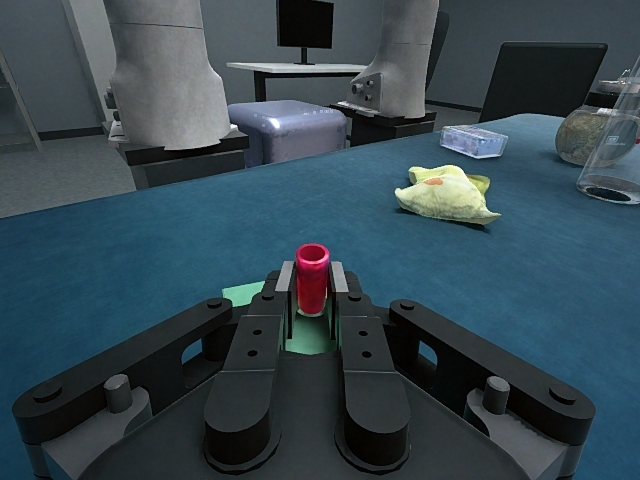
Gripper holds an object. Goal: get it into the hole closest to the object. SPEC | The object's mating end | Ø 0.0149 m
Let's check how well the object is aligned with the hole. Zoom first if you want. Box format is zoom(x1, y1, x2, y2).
zoom(230, 220, 370, 360)
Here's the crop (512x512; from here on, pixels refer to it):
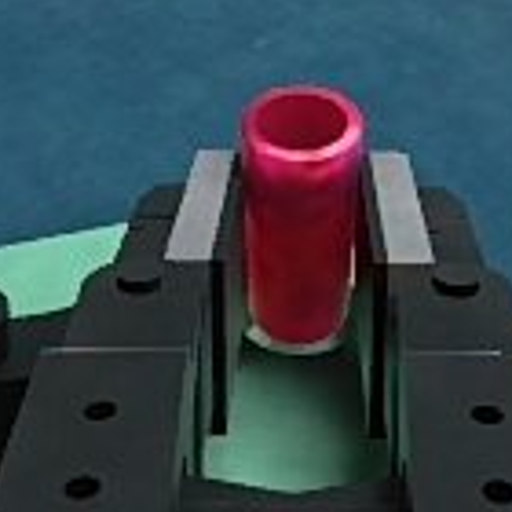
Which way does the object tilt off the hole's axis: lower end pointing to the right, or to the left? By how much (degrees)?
1° right
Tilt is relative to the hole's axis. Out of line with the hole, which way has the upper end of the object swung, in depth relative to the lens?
Toward the lens
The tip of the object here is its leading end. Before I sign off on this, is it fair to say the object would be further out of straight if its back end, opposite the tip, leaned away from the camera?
No
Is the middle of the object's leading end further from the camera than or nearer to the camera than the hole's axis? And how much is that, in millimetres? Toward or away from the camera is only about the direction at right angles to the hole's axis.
2.8 mm nearer
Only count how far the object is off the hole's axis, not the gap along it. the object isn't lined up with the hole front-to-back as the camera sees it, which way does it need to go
back, away from the camera
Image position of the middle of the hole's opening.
(298, 307)
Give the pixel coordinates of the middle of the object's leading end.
(299, 310)
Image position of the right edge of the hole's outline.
(362, 309)
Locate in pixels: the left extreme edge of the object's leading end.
(250, 309)
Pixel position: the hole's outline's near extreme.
(297, 354)
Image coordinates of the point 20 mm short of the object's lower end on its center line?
(300, 210)
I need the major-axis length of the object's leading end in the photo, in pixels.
98
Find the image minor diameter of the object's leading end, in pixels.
73
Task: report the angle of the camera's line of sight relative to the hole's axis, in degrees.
47
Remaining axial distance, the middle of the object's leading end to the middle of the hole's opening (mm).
2.0 mm
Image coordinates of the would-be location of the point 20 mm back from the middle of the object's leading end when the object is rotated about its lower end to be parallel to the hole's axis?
(302, 204)
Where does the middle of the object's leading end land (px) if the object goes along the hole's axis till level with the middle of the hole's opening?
(298, 320)
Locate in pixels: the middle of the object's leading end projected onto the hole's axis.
(298, 297)
